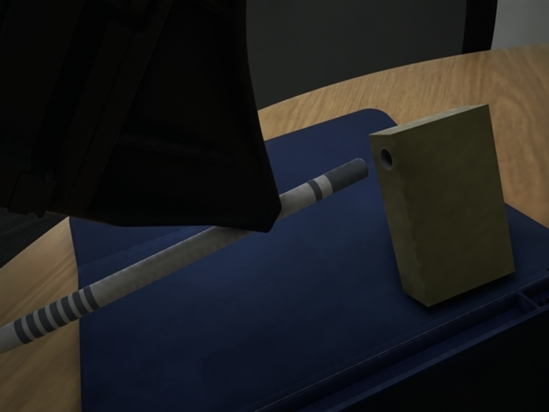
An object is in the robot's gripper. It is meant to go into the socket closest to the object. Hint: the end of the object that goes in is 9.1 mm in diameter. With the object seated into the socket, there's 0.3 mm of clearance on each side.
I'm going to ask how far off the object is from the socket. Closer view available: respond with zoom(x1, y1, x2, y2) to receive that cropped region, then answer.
zoom(290, 100, 430, 240)
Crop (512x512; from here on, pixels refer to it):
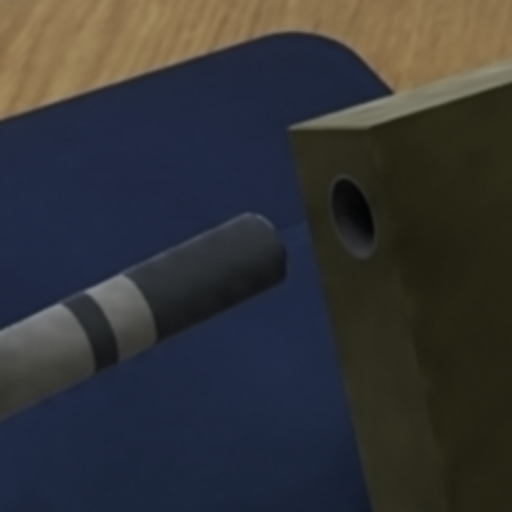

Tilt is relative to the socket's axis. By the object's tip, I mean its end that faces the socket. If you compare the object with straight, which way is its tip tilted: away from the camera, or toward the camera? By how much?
Away from the camera, 3 degrees

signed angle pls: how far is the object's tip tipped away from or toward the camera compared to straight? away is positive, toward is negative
+3°

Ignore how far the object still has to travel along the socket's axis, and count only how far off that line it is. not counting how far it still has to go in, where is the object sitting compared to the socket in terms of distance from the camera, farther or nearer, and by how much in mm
nearer, 6.8 mm

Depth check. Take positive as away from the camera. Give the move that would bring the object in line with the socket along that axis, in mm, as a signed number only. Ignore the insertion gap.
+6.8

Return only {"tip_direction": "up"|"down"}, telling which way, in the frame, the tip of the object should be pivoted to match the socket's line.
{"tip_direction": "down"}

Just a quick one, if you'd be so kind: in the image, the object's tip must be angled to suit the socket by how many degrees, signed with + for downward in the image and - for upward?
+7°

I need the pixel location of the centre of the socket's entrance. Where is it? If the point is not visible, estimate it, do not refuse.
(352, 217)

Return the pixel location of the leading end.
(267, 247)

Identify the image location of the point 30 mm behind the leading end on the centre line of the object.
(43, 354)

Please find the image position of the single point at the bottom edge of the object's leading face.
(283, 283)

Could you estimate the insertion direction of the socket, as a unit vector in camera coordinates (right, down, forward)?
[0.93, -0.31, 0.20]

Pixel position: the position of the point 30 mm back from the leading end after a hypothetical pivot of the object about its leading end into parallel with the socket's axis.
(28, 324)

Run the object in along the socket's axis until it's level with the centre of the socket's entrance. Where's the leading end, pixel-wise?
(379, 210)
